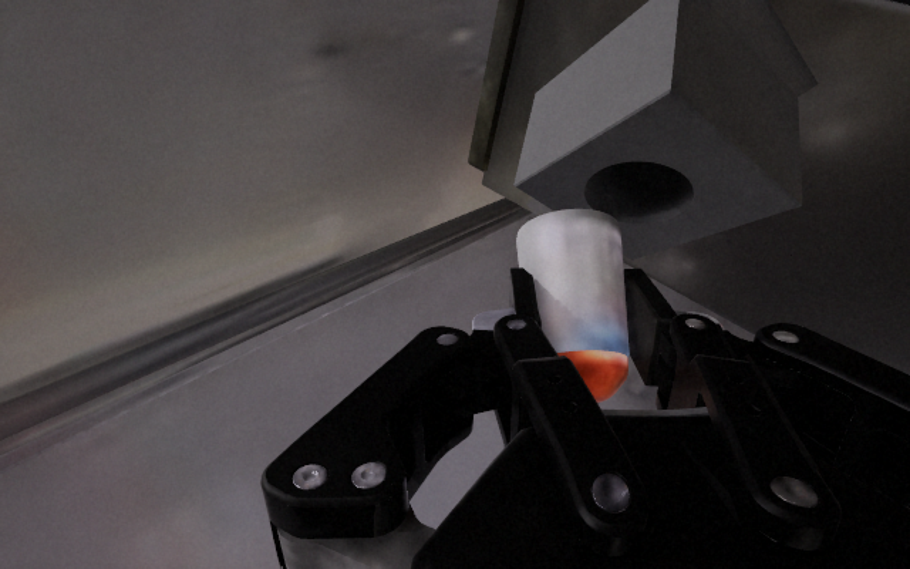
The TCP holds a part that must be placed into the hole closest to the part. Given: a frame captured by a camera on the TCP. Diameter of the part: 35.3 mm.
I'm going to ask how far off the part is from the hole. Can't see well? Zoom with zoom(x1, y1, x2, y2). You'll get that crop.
zoom(380, 40, 750, 410)
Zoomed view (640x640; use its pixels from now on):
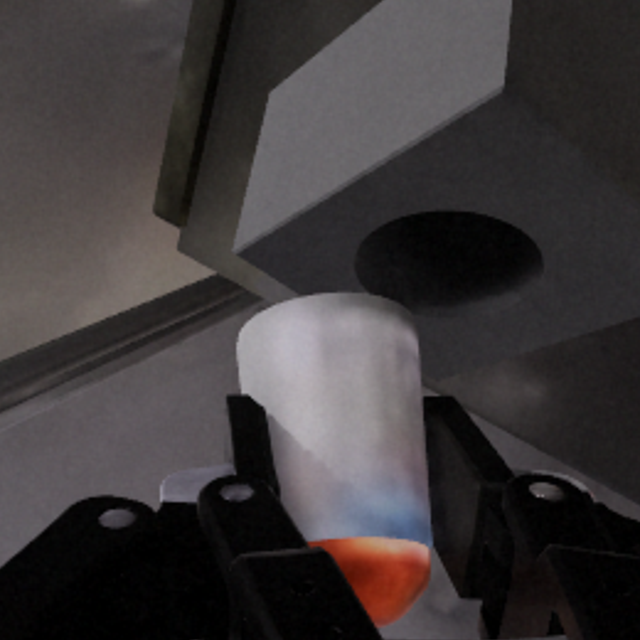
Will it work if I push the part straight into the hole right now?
No. Tilt the part's back end 13 degrees left and 5 degrees closer to the camera, pivoting on its leading end. Shift the part 21.5 mm right. Then guide it straight in.
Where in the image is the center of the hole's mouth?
(445, 269)
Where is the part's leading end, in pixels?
(324, 333)
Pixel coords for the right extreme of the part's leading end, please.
(414, 325)
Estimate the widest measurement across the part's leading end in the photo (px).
179 px
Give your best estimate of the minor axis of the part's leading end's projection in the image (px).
77 px
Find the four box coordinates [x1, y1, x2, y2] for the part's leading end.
[236, 290, 414, 369]
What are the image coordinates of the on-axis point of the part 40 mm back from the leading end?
(342, 527)
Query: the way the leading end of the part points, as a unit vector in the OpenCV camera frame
[0.00, -0.93, 0.36]
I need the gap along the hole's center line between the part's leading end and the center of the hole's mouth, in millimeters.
18.1 mm
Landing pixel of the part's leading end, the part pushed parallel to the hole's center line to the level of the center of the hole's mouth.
(337, 260)
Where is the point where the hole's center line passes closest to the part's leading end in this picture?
(436, 345)
